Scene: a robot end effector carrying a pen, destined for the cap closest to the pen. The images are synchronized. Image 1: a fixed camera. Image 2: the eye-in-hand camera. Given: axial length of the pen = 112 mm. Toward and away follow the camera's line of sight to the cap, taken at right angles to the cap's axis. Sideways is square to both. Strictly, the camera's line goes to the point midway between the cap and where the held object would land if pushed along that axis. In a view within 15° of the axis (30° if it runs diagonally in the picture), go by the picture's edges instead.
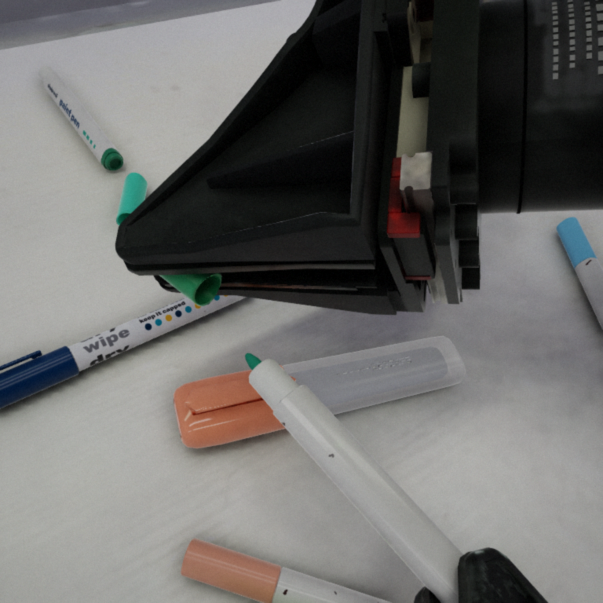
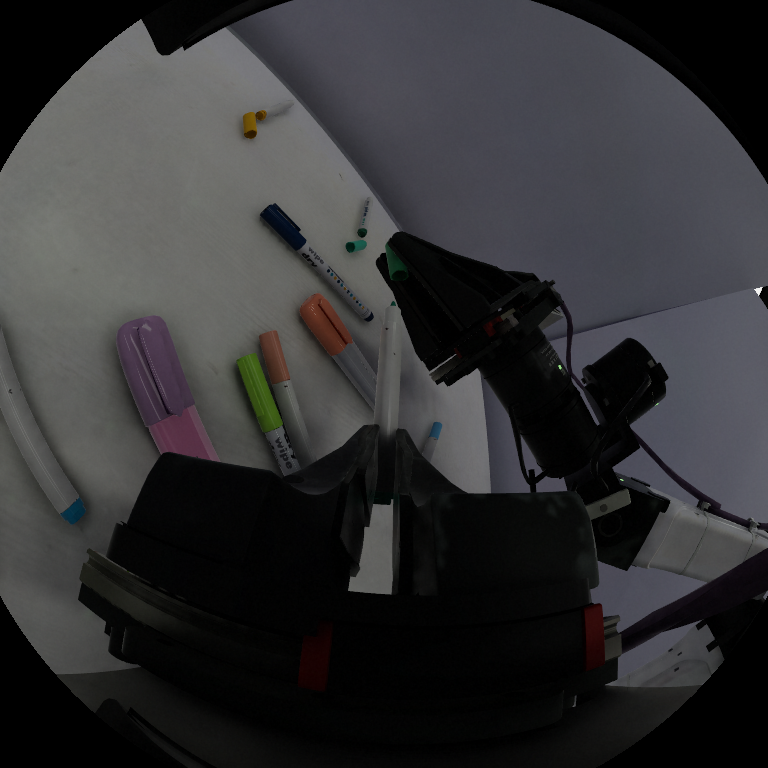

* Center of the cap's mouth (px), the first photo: (207, 290)
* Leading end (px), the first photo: (246, 354)
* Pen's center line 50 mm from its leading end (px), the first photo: (370, 491)
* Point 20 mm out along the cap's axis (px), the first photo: (255, 326)
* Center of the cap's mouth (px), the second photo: (399, 275)
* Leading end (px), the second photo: (393, 301)
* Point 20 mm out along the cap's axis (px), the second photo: (404, 299)
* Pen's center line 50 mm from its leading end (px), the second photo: (388, 380)
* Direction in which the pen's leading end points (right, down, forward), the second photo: [0.06, -0.93, 0.37]
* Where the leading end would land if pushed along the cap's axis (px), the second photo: (388, 273)
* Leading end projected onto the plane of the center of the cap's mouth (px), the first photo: (192, 310)
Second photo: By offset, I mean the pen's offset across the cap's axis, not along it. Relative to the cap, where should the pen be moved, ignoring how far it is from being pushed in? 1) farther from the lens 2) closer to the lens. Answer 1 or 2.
1
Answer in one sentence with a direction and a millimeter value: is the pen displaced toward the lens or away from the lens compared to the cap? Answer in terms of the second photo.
It is displaced 4.2 mm toward the lens.
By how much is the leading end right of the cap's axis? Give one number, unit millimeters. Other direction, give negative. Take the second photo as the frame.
-6.4
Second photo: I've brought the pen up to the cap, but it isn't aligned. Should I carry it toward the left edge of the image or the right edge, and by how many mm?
The right edge, 6.4 mm
